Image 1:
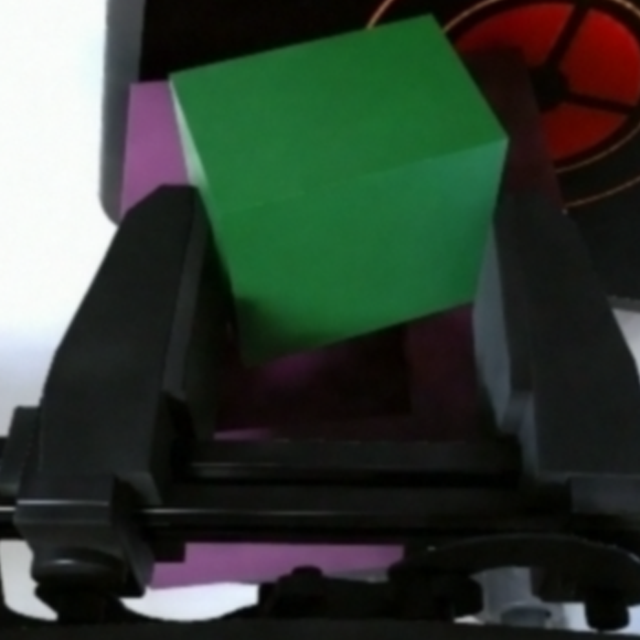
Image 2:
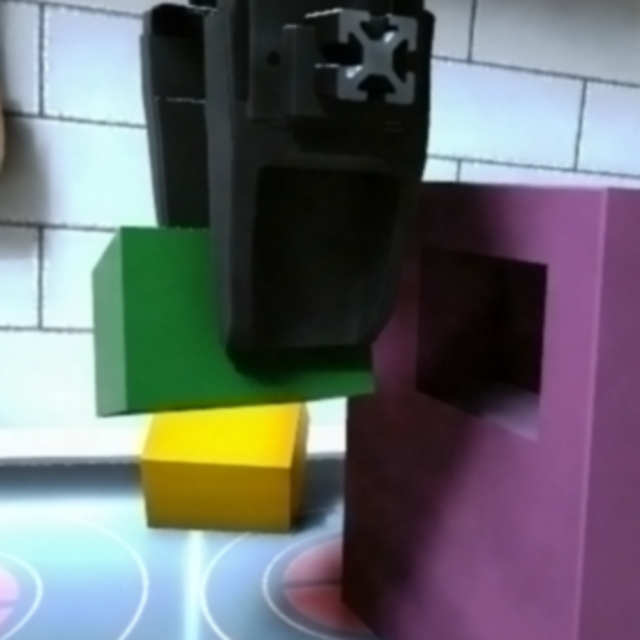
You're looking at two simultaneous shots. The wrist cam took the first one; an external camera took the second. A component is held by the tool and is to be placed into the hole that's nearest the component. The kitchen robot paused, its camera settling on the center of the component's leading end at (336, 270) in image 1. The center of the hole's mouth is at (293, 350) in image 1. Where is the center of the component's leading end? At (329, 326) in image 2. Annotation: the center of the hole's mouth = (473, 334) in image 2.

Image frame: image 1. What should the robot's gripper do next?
Tilt the component's back end 4 deg left, pivoting on its leading end. Turn it 15 deg clockwise, as seen from its back end. Shift the component 9.5 mm left and 1.9 mm to the far side. Then push it straight in.
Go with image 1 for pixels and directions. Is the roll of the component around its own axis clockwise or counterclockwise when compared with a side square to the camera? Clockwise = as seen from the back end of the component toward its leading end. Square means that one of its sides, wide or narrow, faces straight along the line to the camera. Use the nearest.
counterclockwise
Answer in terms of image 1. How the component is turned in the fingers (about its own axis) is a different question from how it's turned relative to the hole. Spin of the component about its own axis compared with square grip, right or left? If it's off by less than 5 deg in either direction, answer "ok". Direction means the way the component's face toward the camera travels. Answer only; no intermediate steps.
right
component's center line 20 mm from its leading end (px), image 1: (335, 189)
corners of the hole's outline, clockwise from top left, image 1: (180, 295), (400, 273), (418, 412), (175, 436)
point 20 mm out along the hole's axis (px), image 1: (280, 288)
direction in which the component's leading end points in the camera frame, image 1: [-0.02, 0.57, 0.82]
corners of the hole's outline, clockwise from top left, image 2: (421, 245), (547, 264), (537, 442), (415, 389)
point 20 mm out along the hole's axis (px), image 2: (377, 340)
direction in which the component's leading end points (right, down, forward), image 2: [0.85, -0.01, 0.53]
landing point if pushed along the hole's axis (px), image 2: (447, 321)
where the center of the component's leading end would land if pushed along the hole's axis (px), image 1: (345, 351)
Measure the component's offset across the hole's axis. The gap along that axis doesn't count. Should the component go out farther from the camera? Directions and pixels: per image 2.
No
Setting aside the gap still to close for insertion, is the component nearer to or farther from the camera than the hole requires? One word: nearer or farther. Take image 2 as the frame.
farther
